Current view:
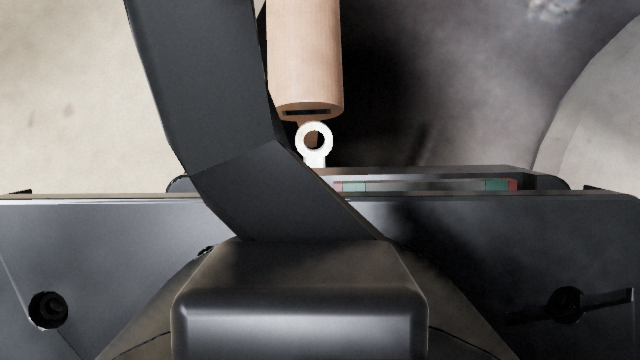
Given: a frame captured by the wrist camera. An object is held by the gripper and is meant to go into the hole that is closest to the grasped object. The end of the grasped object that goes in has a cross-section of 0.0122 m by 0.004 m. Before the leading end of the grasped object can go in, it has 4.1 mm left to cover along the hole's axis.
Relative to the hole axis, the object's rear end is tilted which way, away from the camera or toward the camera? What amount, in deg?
away, 21°
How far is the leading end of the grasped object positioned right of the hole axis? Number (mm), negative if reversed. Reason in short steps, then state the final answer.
Leading end at x=313, y=121, hole at x=306, y=112
Gap along the axis ≈ 4.1 mm
Pushed straight in, it lands at x=313, y=108
Its miss has a component of 6.9 px right
Scale that way ≈ 3.03 px/mm
Offset = 6.9 / 3.03 = 2.3 mm
=> 2.3
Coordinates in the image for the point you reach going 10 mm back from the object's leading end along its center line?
x=314, y=151
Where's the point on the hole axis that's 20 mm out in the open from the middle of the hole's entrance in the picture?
x=308, y=171
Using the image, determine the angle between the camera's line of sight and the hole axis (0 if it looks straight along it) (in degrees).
75°
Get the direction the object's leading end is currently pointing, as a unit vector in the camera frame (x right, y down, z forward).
[-0.02, -0.97, -0.24]
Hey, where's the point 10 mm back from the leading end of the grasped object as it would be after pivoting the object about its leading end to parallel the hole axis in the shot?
x=314, y=151
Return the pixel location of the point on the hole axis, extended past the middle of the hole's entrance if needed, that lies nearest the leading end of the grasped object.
x=306, y=124
